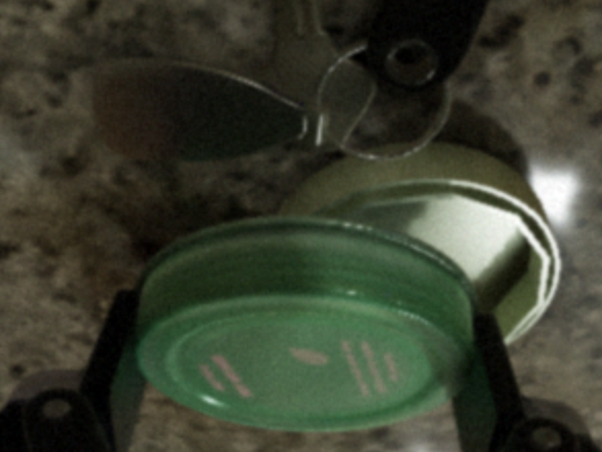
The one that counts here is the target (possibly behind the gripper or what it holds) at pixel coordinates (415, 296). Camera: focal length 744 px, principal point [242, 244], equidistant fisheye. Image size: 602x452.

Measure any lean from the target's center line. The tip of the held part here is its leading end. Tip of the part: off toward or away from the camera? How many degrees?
Toward, 10.0°
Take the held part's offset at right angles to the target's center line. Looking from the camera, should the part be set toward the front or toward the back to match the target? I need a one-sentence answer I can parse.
It should be set toward the back.
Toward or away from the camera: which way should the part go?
Away from the camera
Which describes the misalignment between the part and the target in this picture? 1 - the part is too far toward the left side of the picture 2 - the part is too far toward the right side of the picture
1
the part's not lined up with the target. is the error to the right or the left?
to the left
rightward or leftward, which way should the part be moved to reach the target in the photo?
rightward
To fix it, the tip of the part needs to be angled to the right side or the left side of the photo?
It needs to be angled to the left side.
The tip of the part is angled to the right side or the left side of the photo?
It is angled to the right side.
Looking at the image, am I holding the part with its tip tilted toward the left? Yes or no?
No
